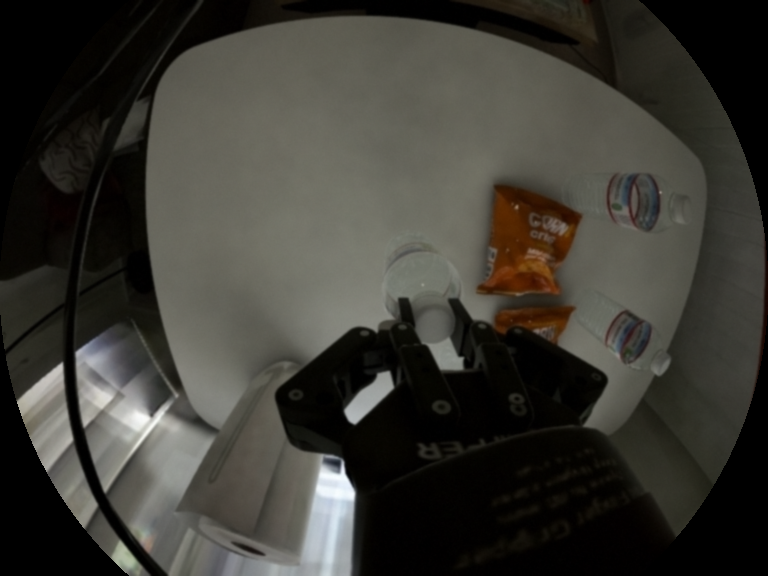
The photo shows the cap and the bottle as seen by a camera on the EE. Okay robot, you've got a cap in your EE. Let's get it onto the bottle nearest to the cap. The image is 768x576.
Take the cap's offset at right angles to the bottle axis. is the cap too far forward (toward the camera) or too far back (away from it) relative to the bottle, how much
too far forward, 2.0 mm
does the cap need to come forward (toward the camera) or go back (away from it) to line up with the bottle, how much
back, 2.0 mm
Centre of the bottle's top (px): (428, 312)
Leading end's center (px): (429, 314)
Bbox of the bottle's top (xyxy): [406, 291, 451, 332]
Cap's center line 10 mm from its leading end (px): (431, 321)
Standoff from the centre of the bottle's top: 6.2 mm
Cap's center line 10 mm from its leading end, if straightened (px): (431, 321)
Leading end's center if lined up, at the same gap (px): (430, 316)
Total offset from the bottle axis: 2.0 mm
